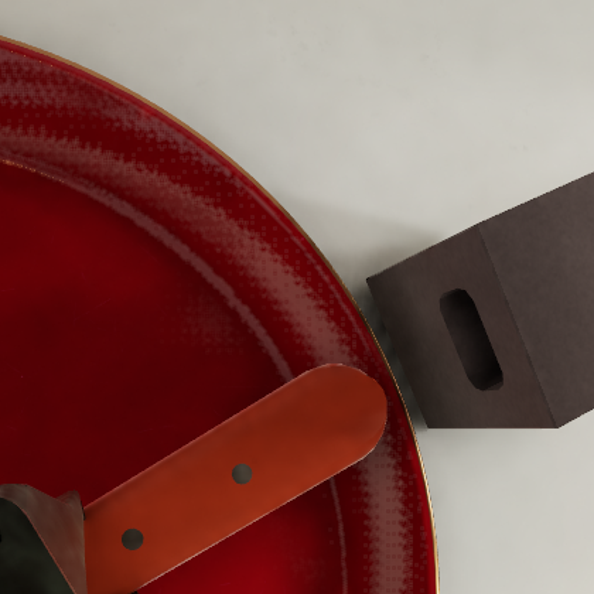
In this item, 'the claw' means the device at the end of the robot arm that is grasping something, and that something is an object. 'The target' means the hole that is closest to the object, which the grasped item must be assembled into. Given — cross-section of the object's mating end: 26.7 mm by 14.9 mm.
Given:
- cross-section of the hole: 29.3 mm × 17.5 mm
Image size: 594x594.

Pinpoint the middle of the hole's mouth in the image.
(470, 341)
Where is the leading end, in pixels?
(372, 391)
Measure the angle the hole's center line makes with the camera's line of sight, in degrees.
59.4 degrees
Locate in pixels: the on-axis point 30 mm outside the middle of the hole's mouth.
(377, 386)
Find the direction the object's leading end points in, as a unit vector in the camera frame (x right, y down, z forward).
[0.84, -0.50, 0.22]
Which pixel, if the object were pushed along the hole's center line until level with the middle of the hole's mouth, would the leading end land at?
(463, 347)
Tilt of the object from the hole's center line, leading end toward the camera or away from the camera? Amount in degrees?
Toward, 1.4 degrees
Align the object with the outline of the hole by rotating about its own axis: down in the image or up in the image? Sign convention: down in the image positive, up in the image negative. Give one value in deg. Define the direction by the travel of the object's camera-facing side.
2.3
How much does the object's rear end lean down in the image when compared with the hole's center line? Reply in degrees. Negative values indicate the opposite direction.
4.2
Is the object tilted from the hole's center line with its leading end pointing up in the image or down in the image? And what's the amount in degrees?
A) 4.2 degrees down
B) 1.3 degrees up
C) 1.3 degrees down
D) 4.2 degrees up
D
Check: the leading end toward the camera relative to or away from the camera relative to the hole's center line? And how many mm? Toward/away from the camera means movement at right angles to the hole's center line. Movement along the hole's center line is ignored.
Away, 4.5 mm
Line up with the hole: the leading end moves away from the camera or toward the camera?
Toward
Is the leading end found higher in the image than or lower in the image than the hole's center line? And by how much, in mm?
Lower, 0.6 mm
